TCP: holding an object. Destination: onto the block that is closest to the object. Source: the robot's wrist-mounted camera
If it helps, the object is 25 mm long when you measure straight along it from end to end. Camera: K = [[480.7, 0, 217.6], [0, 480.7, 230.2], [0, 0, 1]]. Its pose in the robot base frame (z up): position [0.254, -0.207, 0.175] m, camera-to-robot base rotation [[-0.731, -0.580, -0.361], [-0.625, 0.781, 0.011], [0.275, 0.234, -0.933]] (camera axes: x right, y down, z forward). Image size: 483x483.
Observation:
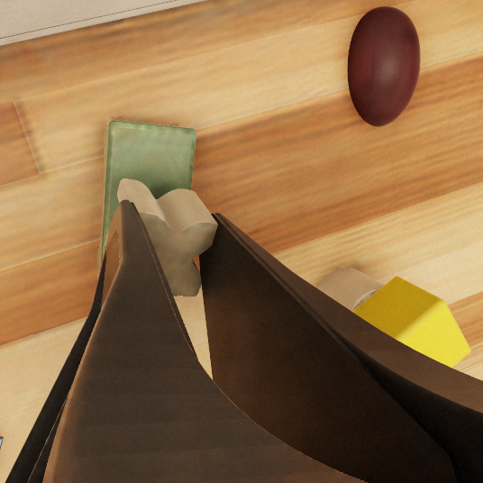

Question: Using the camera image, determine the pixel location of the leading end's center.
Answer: (150, 219)

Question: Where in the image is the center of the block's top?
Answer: (147, 214)

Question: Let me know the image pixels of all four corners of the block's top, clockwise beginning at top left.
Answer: (109, 120), (197, 129), (181, 297), (99, 297)

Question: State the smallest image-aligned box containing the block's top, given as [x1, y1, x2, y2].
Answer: [99, 120, 197, 297]

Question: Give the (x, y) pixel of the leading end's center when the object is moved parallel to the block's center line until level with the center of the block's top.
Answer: (143, 209)

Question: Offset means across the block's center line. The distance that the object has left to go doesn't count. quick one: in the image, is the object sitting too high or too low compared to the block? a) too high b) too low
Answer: a

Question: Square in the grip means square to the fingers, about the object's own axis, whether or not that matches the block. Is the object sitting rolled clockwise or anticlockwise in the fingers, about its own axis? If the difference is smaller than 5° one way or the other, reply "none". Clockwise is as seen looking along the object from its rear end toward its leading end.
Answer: none

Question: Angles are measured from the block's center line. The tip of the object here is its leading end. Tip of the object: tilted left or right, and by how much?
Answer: Left by 2.4°

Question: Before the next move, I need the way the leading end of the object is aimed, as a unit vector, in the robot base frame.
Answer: [0.17, -0.14, -0.98]

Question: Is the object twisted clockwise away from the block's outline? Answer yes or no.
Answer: Yes

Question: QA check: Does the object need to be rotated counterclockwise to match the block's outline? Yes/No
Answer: Yes

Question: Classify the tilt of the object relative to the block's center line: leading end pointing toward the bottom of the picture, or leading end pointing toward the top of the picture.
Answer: up

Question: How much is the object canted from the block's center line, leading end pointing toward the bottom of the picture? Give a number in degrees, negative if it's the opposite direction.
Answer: -12.4

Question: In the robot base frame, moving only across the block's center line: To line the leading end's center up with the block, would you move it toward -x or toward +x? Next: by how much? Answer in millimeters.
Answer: 2 mm -x

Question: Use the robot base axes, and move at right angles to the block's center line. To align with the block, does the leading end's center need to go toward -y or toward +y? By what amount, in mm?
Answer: 1 mm +y

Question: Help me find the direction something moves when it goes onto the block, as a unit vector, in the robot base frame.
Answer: [0.00, 0.00, -1.00]

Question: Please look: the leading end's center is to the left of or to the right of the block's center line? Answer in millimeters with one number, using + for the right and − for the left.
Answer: -1

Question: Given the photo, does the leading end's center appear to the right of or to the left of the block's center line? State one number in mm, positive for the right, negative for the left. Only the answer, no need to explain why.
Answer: -1

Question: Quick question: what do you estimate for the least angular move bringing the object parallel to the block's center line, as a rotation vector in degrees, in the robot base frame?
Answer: [8, 10, 0]
